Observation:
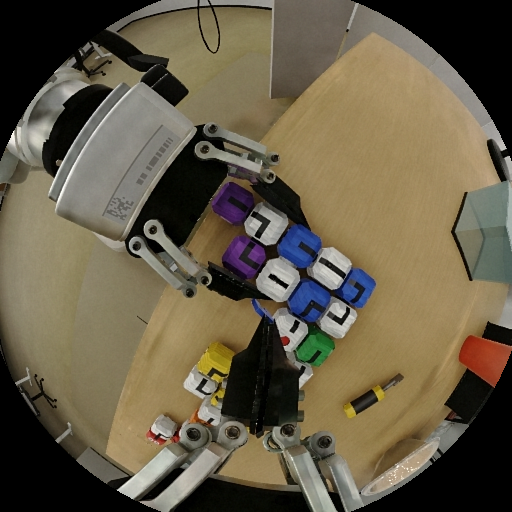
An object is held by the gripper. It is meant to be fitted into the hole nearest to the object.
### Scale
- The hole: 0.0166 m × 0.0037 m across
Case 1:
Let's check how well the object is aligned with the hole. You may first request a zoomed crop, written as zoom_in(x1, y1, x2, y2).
zoom_in(200, 250, 300, 350)
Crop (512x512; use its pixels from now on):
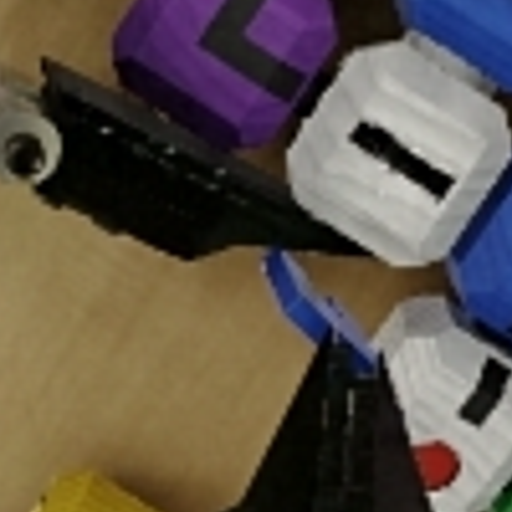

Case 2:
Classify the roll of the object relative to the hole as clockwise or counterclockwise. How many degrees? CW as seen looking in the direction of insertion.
Clockwise, 13 deg

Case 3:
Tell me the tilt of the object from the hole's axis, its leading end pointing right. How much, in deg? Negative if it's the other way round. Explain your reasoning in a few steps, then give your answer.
Leading end at [305, 285]
10 mm back along its center line: [318, 310]
If it were straight, that would be at [305, 305]
The difference has a component of 13.9 px right
At about 7.86 px/mm, that's 13.9 / 7.86 = 1.8 mm
Its back end leans asin(1.8 / 10) = 10° that way, so its leading end points left
Final answer: -10

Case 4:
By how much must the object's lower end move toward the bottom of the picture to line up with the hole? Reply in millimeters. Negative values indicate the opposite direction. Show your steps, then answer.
Leading end at [305, 285], hole at [402, 160]
Gap along the axis ≈ 10.0 mm
Pushed straight in, it lands at [306, 267]
Its miss has a component of 106.5 px toward the bottom of the picture
Scale that way ≈ 6.67 px/mm
Offset = 106.5 / 6.67 = 16.0 mm
Final answer: -16.0
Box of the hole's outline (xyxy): [347, 118, 457, 202]
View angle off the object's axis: 22 deg
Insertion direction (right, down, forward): [0.03, 0.00, 1.00]
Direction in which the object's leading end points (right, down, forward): [-0.15, -0.08, 0.99]
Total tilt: 11 deg
